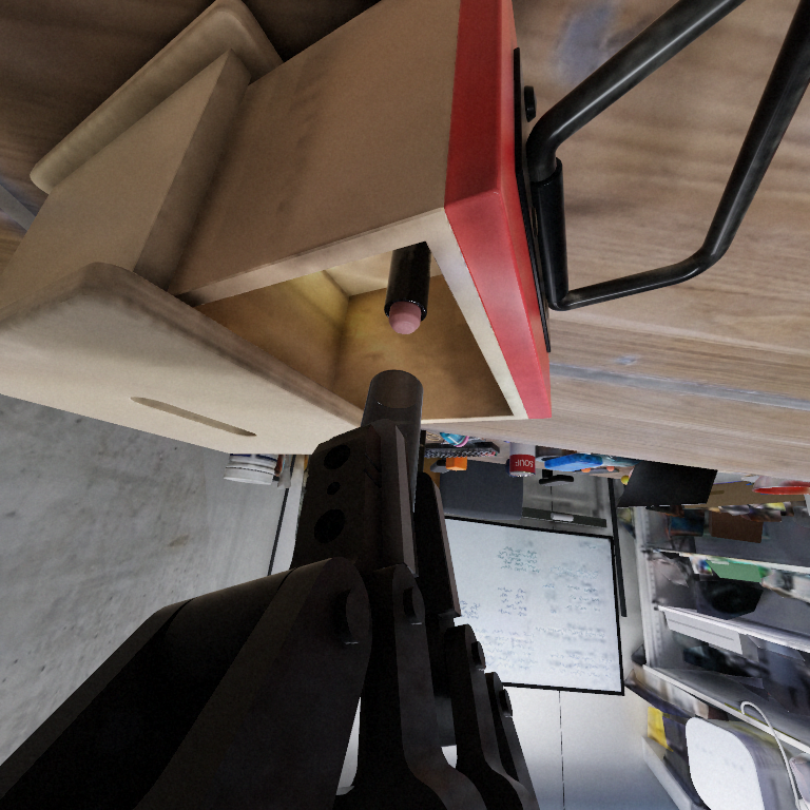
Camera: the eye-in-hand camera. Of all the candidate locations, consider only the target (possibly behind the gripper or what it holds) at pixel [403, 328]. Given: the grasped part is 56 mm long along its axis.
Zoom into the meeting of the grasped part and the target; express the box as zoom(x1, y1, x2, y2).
zoom(330, 310, 470, 450)
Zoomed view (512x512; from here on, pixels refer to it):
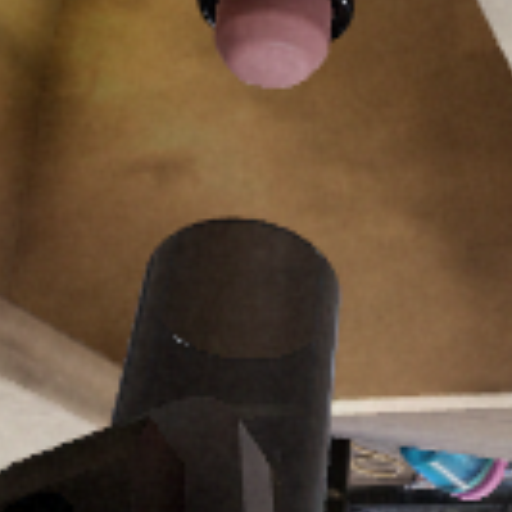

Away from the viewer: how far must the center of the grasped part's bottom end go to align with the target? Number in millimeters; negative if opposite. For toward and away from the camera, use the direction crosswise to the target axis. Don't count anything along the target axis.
-0.6

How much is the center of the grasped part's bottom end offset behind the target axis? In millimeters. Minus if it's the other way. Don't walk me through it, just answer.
0.6

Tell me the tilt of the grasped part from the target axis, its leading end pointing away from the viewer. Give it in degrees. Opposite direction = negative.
25

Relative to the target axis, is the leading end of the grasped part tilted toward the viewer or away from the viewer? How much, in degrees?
away, 25°

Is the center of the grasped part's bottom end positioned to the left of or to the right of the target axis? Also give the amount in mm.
right, 0.1 mm

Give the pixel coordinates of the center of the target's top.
(267, 68)

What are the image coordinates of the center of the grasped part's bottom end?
(241, 293)

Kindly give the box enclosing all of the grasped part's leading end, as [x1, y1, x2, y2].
[143, 216, 340, 361]

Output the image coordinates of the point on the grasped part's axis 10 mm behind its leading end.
(230, 370)

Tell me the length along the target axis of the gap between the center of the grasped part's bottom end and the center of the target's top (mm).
23.9 mm

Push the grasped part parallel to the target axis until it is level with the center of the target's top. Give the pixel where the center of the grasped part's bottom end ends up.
(268, 72)
